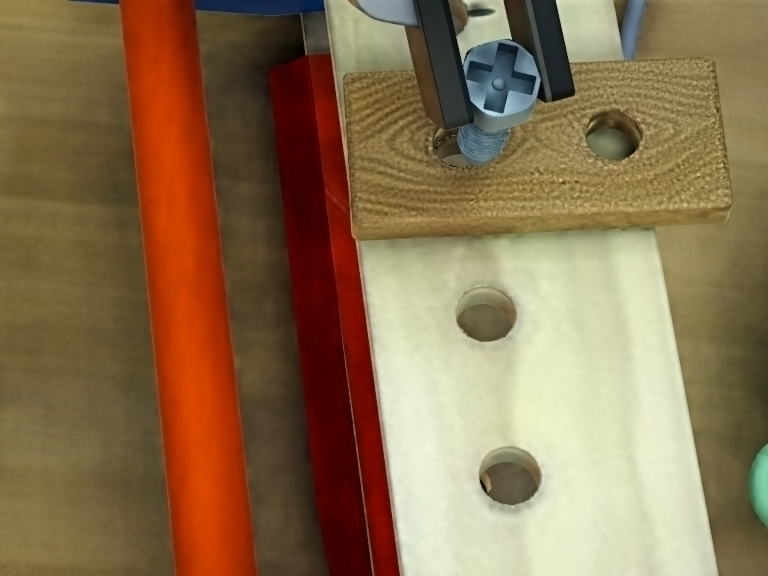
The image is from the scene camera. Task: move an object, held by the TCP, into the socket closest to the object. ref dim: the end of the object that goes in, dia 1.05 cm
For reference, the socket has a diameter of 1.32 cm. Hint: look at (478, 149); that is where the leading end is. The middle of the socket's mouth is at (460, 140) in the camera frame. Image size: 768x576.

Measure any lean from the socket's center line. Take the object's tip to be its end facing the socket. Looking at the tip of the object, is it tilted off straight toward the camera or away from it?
Away
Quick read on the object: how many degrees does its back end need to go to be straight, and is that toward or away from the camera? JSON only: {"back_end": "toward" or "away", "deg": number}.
{"back_end": "away", "deg": 10}
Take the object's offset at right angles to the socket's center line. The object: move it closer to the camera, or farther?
Farther
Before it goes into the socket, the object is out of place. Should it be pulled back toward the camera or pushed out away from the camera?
Pushed out
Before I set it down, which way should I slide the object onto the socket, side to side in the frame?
Left
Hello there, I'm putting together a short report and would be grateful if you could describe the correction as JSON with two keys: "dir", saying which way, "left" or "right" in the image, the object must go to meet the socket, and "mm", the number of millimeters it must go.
{"dir": "left", "mm": 4.4}
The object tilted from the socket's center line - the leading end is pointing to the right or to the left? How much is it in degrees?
Left, 3°
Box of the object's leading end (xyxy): [460, 132, 496, 166]
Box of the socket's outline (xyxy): [432, 115, 488, 165]
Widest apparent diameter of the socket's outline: 56 px
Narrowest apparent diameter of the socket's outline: 49 px
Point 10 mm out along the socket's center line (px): (462, 120)
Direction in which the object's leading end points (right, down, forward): [-0.06, 0.24, 0.97]
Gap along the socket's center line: 4.6 mm
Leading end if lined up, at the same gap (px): (461, 131)
